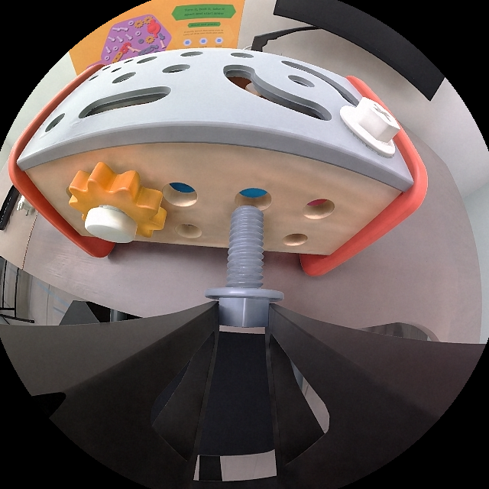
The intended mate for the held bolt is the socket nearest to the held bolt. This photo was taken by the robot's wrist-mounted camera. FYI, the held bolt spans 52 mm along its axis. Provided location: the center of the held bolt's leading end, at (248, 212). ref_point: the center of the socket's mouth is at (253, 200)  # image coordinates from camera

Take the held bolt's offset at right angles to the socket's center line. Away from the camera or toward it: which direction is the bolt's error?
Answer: Away from the camera.

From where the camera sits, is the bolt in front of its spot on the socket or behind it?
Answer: behind

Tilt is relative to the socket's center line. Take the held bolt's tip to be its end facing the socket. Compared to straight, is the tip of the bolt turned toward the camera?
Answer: Yes

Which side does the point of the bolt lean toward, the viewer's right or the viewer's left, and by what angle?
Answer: The viewer's right, 2°

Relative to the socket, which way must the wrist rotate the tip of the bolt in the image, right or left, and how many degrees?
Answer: Left, 2 degrees

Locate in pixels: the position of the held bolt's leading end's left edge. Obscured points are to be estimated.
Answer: (233, 212)

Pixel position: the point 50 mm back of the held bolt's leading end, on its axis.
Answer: (244, 320)

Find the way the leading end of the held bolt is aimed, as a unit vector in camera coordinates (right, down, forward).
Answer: [0.04, -0.93, 0.37]

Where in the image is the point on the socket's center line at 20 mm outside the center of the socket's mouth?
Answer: (253, 237)

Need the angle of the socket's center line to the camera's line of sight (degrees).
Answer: 50°

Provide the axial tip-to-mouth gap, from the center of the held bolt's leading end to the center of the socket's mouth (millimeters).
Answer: 2 mm

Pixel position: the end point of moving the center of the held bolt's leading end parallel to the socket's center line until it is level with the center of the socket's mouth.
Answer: (248, 208)
